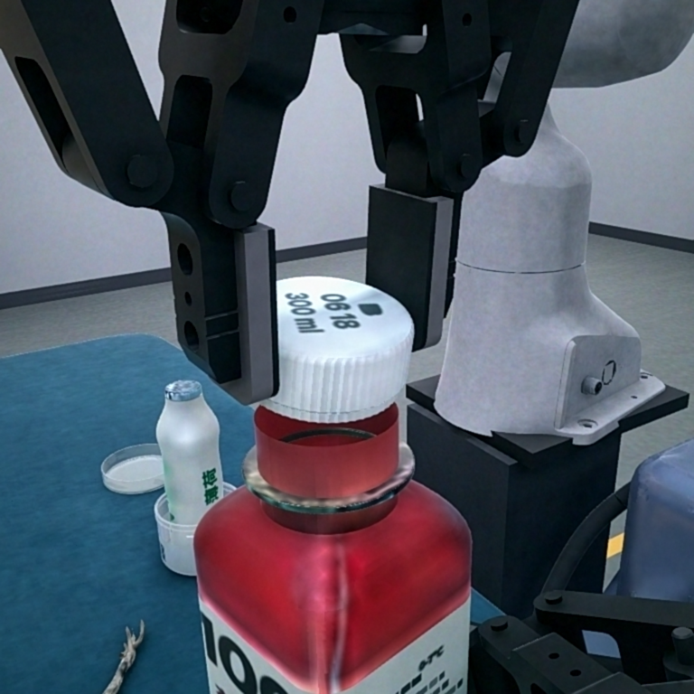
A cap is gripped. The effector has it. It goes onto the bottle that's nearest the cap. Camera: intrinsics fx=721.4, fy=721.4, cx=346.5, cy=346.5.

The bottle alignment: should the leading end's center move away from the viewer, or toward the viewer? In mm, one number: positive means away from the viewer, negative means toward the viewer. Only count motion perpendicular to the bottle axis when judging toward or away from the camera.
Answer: -2

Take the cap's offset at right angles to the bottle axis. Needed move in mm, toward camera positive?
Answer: 2 mm

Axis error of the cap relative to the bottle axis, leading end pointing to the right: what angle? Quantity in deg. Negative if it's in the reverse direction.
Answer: -7

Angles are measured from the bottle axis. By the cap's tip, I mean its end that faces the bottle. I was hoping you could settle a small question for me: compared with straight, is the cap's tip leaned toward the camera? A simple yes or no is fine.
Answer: No

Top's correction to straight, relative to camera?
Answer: 10° away from the camera.
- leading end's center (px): (320, 375)
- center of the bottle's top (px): (328, 459)
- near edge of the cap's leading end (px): (320, 424)
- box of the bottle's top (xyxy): [241, 421, 414, 507]
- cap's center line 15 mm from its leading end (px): (326, 320)
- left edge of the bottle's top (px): (241, 463)
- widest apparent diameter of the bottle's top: 173 px
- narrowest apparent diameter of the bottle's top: 86 px
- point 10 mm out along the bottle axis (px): (326, 423)
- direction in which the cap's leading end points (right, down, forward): [-0.10, 0.86, 0.50]
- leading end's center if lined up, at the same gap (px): (325, 378)
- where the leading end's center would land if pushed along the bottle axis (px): (324, 455)
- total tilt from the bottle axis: 12°
